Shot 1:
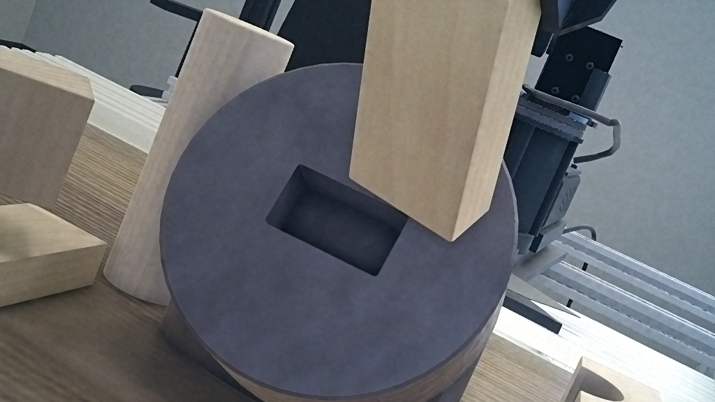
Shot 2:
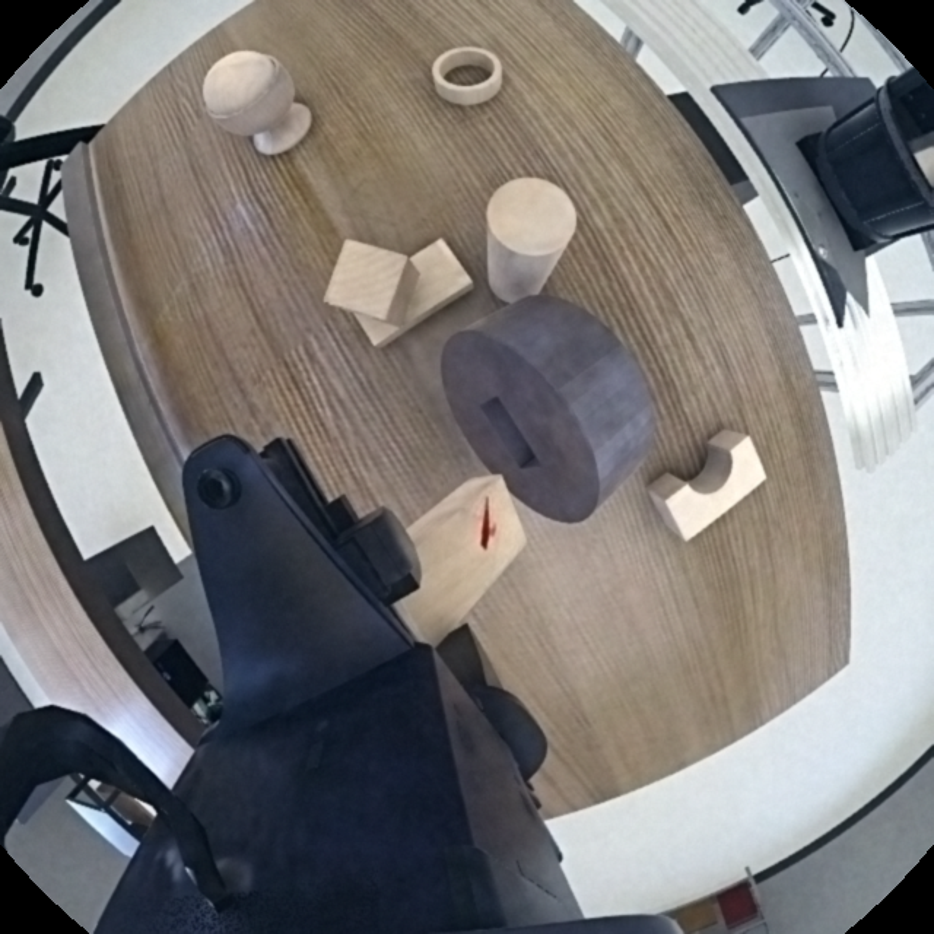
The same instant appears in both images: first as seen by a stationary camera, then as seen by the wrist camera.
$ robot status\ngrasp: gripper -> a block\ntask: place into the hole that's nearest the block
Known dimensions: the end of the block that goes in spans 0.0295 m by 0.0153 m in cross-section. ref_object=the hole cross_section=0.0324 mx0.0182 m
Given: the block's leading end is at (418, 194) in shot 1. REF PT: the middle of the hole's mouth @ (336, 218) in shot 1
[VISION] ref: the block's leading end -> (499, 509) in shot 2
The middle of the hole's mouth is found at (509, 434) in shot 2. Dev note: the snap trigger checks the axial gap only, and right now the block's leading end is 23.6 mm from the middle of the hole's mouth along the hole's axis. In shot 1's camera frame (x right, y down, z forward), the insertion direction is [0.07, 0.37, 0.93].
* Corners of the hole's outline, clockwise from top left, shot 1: (298, 163), (410, 215), (376, 277), (263, 221)
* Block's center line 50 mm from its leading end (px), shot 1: (457, 2)
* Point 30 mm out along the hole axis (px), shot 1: (324, 171)
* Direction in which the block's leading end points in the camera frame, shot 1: [-0.11, 0.73, 0.67]
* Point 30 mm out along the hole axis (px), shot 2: (451, 477)
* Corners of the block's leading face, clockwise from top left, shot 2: (470, 477), (502, 472), (528, 541), (496, 542)
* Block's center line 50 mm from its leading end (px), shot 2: (415, 592)
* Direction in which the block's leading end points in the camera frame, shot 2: [0.55, -0.43, 0.71]
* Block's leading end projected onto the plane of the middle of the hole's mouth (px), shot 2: (543, 474)
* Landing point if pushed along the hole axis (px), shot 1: (418, 230)
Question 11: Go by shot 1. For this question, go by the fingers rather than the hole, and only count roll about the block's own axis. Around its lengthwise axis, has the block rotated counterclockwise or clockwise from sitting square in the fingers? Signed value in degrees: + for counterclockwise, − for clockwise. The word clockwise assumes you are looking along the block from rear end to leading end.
-11
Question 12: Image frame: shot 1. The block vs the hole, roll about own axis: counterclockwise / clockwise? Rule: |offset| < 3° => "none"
Clockwise
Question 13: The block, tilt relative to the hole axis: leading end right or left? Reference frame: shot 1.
Left
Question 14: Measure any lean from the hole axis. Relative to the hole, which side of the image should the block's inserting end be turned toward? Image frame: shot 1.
Right
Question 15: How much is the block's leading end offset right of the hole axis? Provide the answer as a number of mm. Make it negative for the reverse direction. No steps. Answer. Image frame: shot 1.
20.1
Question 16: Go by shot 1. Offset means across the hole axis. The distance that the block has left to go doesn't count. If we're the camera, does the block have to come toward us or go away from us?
away from us
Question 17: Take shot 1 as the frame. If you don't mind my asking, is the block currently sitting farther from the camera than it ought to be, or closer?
closer
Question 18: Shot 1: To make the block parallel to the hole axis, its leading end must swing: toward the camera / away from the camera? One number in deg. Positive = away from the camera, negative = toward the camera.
24
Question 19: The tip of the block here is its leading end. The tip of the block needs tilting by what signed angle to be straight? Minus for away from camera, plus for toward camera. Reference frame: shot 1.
-24°
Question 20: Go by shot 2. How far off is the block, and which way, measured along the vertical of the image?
20.8 mm toward the bottom
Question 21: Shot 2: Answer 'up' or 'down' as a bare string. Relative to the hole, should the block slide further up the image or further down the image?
up
